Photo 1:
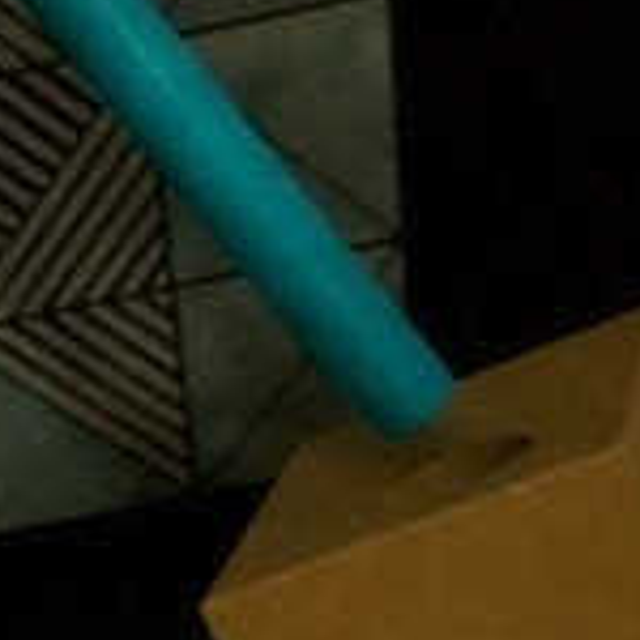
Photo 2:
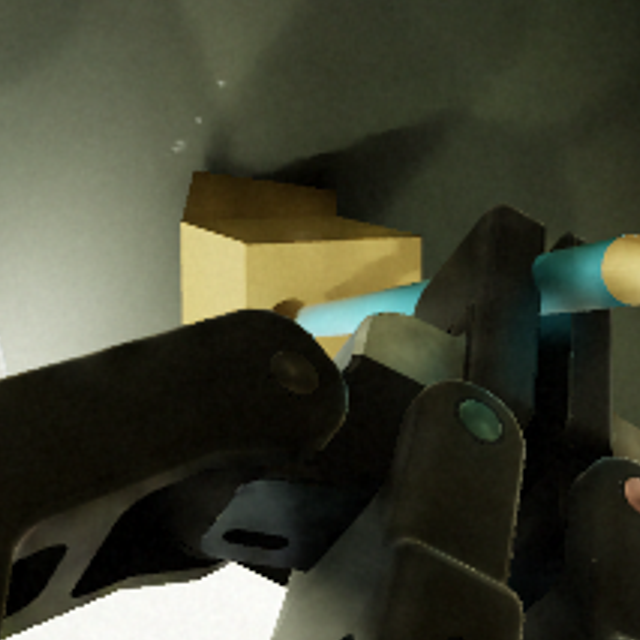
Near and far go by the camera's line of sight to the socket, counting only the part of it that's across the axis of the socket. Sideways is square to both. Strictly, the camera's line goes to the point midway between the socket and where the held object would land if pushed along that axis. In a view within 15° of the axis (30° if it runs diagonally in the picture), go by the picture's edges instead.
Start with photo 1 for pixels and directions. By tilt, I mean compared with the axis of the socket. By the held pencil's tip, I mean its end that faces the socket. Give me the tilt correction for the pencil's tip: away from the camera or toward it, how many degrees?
Toward the camera, 6°
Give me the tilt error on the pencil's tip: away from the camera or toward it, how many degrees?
Away from the camera, 6°
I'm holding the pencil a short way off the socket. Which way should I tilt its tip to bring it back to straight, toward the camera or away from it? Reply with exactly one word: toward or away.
toward
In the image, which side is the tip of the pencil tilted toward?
Right
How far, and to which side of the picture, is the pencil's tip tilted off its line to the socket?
13° to the right
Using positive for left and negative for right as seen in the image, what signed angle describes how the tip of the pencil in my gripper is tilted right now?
-13°
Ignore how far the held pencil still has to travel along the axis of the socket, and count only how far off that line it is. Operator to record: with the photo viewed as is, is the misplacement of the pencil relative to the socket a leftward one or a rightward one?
Leftward
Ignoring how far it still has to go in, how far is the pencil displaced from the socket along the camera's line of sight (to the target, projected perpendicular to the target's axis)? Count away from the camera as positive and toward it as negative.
+3.4 mm
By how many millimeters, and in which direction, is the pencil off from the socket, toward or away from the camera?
3.4 mm away from the camera
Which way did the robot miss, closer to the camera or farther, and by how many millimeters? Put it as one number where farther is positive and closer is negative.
+3.4 mm
